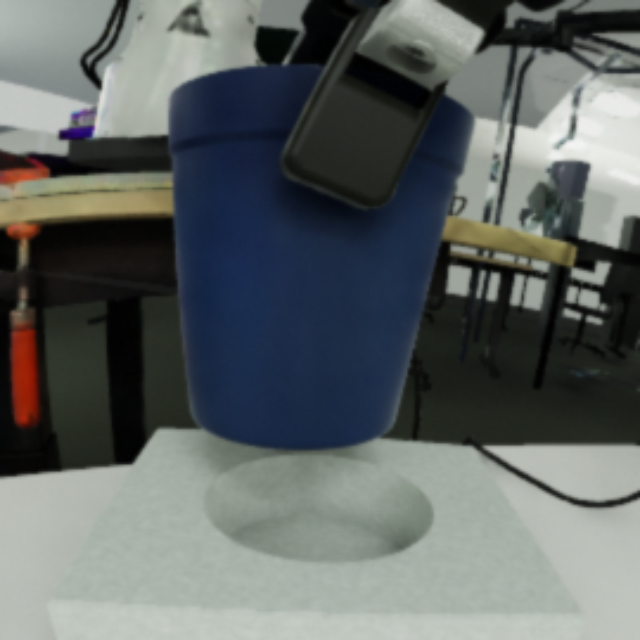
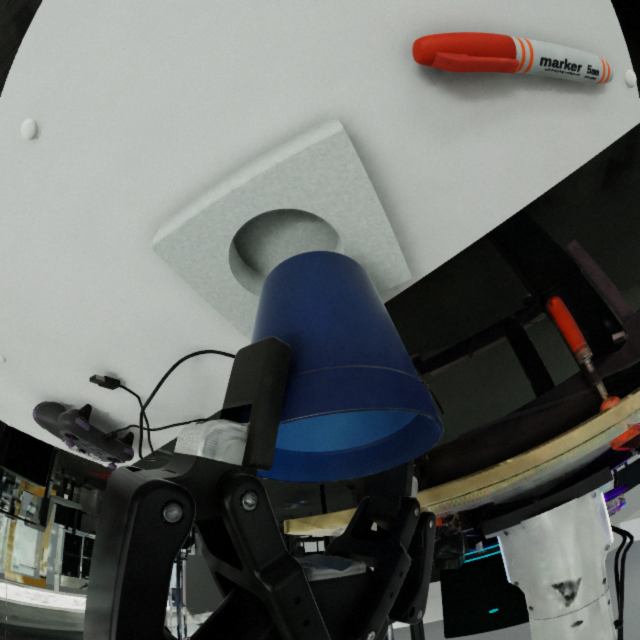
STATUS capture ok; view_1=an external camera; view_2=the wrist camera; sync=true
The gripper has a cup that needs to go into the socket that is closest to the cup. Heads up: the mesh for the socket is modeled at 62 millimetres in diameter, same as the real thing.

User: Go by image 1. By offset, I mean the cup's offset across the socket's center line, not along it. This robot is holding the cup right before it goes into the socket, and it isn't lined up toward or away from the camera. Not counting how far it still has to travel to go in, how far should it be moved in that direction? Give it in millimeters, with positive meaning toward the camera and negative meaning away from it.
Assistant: +15.2 mm
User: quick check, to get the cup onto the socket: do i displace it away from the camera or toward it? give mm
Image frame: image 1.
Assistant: toward the camera, 15.2 mm
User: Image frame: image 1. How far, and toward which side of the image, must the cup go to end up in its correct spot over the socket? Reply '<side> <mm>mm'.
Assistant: right 8.8mm
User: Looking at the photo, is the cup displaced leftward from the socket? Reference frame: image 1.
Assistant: Yes
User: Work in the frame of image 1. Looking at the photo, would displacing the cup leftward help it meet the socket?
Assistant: No
